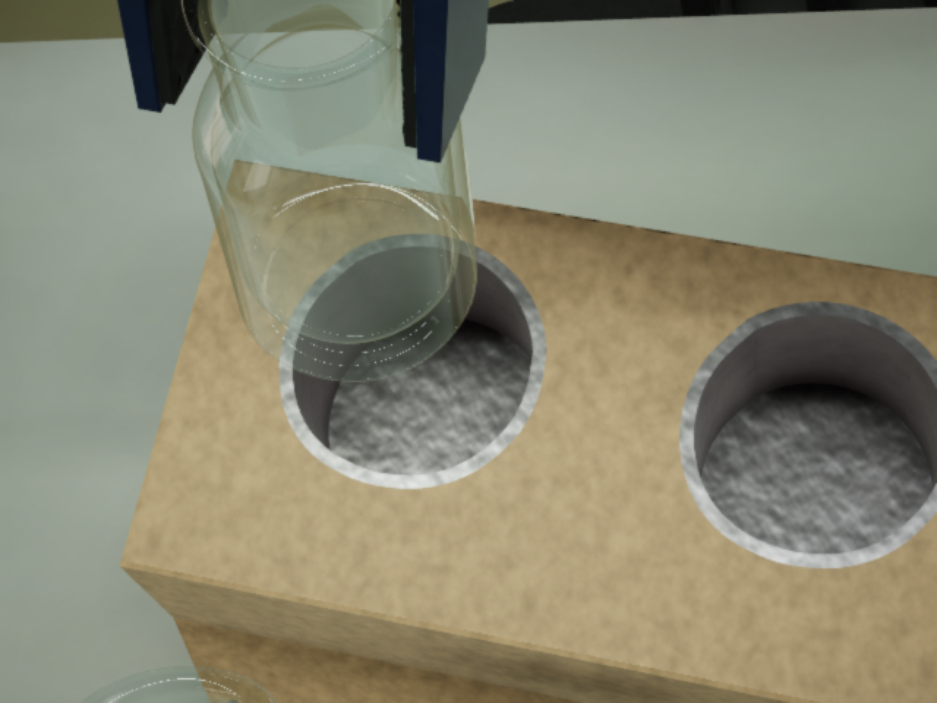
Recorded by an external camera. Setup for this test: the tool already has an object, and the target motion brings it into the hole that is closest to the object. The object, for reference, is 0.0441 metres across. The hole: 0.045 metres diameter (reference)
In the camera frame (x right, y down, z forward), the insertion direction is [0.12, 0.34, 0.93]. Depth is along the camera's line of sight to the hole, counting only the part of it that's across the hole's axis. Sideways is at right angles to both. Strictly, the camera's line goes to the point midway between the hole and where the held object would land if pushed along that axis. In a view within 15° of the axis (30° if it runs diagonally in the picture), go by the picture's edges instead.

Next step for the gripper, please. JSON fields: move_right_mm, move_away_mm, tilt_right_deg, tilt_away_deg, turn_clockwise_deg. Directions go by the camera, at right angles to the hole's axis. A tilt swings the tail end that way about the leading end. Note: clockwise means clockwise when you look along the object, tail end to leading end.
{"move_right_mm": 3.1, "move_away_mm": -13.2, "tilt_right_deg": -6, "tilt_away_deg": -6, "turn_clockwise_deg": 0}
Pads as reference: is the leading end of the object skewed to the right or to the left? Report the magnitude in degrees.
Left, 1 deg
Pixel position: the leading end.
(357,280)
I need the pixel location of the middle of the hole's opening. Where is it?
(410,360)
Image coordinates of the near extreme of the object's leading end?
(401,378)
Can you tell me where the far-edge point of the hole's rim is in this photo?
(365,257)
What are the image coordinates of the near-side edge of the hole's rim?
(458,466)
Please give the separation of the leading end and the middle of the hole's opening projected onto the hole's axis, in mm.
13.6 mm
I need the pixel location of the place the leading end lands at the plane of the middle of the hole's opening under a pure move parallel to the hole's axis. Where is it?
(368,306)
